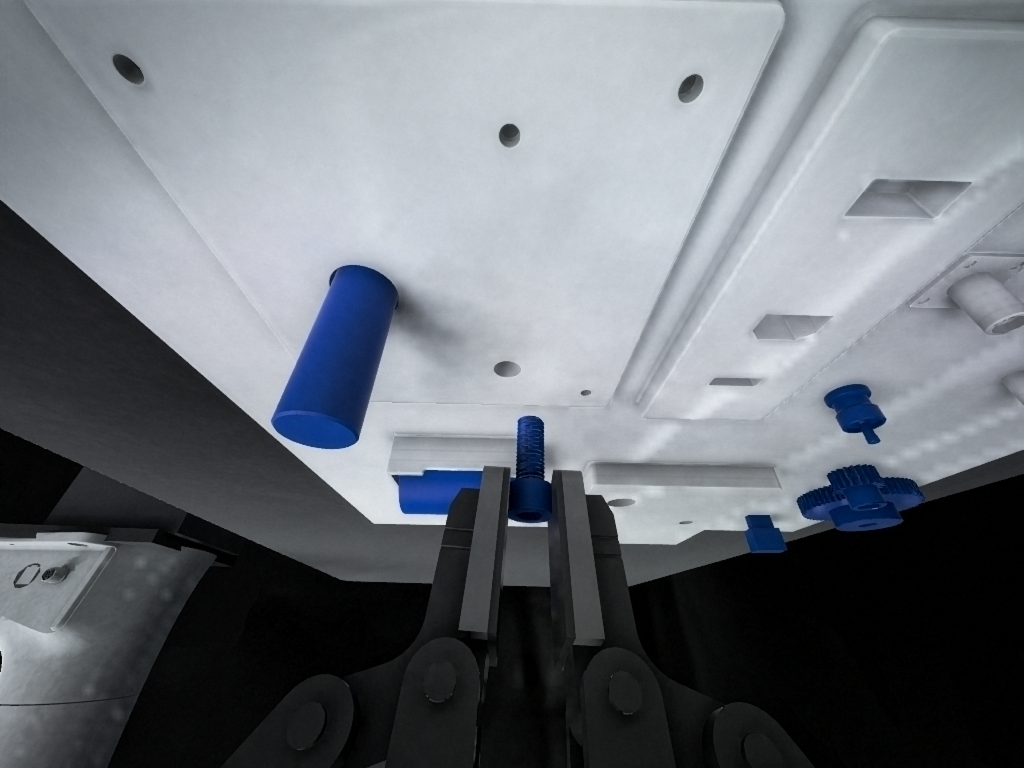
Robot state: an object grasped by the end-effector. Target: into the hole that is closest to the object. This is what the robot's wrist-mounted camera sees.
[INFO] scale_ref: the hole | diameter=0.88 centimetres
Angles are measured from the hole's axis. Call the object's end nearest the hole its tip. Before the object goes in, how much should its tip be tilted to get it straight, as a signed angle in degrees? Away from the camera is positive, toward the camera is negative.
-2°
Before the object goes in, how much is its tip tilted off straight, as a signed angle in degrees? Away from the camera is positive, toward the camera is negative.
+2°
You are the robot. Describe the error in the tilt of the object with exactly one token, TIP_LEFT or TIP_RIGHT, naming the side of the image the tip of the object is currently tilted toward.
TIP_RIGHT
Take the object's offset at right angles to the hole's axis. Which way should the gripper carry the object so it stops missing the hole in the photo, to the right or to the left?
It should carry it to the left.
